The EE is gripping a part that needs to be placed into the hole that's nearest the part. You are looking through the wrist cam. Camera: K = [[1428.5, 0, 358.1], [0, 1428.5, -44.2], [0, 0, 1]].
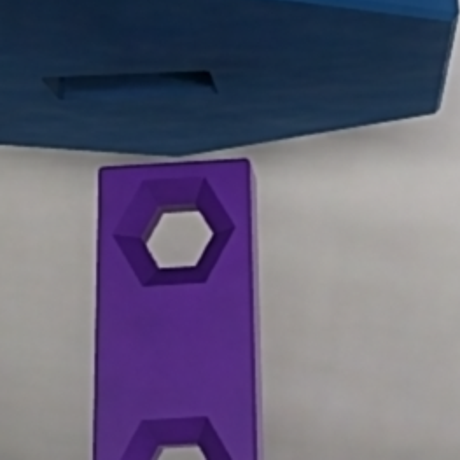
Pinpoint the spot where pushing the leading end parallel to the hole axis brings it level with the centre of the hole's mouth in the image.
(179, 66)
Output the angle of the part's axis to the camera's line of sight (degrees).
75
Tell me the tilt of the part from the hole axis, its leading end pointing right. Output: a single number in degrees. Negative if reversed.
0
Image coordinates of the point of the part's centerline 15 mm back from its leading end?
(179, 362)
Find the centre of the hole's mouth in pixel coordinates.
(132, 85)
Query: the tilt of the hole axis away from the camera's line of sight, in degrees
76
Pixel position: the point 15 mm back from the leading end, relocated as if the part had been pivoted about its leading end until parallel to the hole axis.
(178, 364)
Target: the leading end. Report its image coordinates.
(179, 171)
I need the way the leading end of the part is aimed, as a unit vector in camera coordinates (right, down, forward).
[-0.05, -0.91, 0.40]
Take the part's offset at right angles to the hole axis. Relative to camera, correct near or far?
Far
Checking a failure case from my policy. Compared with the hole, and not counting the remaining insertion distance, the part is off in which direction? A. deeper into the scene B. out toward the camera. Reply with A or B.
B
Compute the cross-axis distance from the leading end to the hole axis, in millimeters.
8
